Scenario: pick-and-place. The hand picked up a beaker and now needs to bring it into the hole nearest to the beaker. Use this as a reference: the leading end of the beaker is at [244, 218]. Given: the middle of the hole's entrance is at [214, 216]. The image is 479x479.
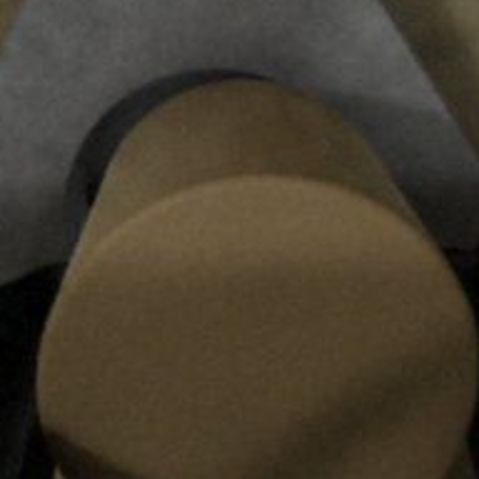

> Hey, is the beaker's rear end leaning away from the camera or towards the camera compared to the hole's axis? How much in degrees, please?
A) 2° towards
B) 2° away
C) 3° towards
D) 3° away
B

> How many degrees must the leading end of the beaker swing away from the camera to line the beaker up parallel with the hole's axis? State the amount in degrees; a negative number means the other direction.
2

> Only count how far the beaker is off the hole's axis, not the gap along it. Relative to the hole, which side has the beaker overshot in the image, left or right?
Right

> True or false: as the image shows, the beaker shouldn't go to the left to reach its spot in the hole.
False

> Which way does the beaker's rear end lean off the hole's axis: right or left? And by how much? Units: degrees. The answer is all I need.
right, 1°
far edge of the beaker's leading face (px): [243, 348]
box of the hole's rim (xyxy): [63, 70, 362, 353]
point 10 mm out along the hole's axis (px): [213, 235]
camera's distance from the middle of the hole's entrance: 16.0 cm
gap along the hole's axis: 3.1 mm
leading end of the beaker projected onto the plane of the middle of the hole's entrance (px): [243, 212]
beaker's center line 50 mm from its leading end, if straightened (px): [250, 351]
